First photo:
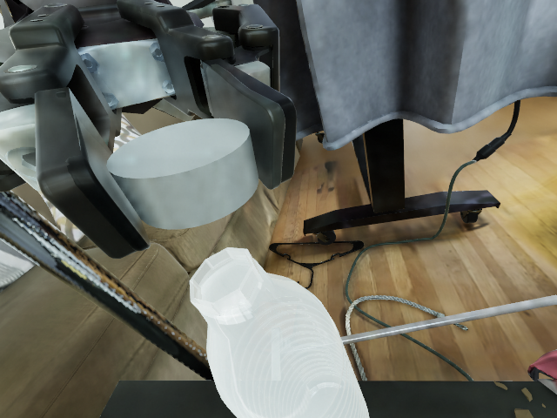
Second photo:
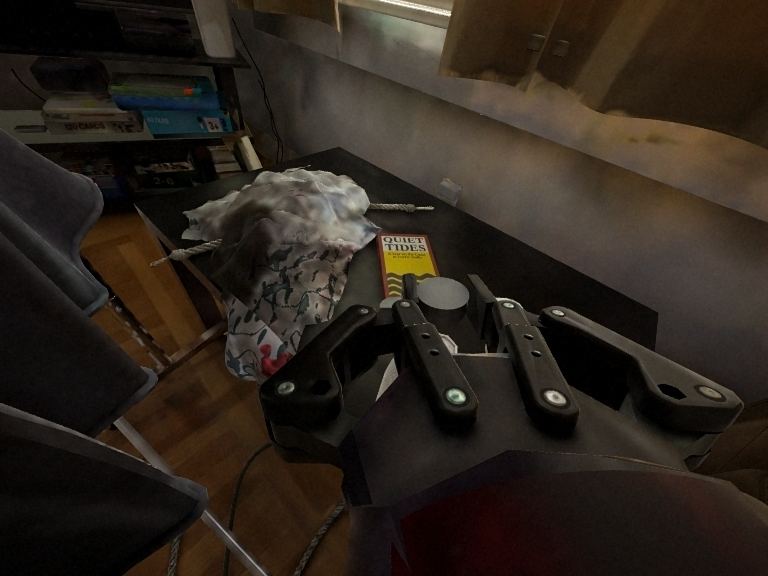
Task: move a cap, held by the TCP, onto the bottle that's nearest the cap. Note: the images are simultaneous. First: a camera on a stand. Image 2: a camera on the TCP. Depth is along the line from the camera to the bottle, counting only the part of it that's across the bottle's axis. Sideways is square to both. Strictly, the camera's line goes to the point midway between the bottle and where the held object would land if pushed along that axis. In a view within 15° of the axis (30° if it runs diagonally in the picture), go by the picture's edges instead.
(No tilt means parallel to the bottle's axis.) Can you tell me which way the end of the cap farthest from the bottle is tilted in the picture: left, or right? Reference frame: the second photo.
Left

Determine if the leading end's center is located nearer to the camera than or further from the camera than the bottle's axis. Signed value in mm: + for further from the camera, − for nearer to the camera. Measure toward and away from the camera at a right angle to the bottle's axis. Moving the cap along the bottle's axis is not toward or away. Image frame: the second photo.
2
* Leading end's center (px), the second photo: (440, 307)
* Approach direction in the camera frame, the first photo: [0.33, 0.77, 0.55]
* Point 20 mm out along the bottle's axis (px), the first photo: (189, 231)

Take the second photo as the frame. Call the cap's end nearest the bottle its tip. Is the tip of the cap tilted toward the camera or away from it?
toward

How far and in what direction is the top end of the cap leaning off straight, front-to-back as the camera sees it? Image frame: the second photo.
5° away from the camera
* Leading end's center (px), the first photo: (200, 187)
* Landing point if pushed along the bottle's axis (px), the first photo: (251, 268)
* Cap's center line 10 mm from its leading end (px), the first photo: (185, 150)
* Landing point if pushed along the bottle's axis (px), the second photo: (426, 337)
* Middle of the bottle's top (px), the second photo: (440, 347)
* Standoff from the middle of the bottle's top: 33 mm
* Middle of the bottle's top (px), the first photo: (220, 273)
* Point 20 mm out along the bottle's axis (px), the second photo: (449, 331)
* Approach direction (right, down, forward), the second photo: [-0.14, 0.67, 0.73]
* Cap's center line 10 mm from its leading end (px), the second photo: (442, 294)
